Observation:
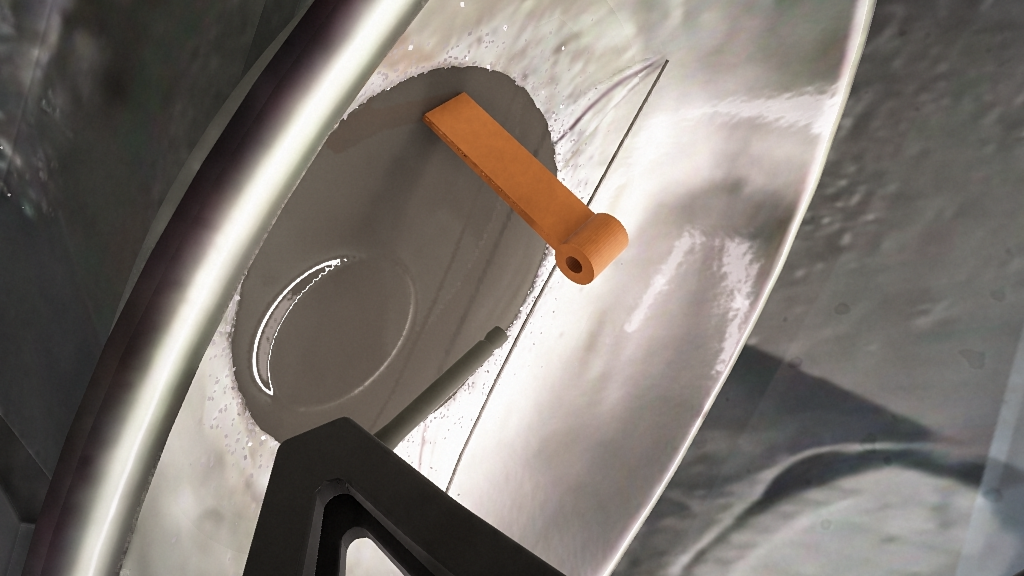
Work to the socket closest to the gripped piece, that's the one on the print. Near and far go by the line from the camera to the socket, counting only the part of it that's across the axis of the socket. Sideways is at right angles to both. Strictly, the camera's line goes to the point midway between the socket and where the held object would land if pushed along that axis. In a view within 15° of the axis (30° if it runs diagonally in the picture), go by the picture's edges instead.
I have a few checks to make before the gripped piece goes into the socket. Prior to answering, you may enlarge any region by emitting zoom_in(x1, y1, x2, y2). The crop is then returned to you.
zoom_in(430, 210, 660, 440)
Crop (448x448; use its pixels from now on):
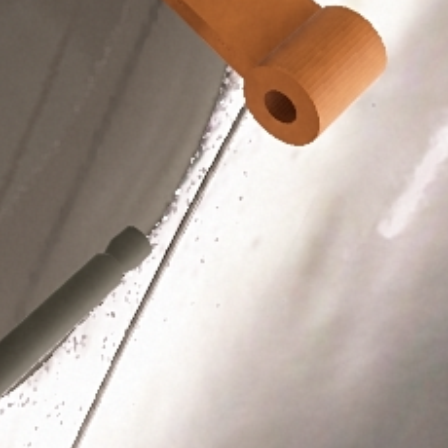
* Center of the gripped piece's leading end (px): (138, 240)
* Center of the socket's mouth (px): (280, 107)
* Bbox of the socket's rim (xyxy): [264, 90, 296, 123]
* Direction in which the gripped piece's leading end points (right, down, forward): [0.64, -0.56, 0.52]
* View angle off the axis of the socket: 53 deg
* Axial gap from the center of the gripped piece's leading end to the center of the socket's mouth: 35.0 mm
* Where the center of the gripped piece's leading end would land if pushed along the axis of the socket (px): (295, 94)
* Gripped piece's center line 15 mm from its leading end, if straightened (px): (58, 315)

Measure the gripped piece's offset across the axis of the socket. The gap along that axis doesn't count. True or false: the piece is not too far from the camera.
True

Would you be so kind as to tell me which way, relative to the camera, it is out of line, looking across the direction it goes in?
Toward the camera
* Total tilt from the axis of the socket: 1 deg
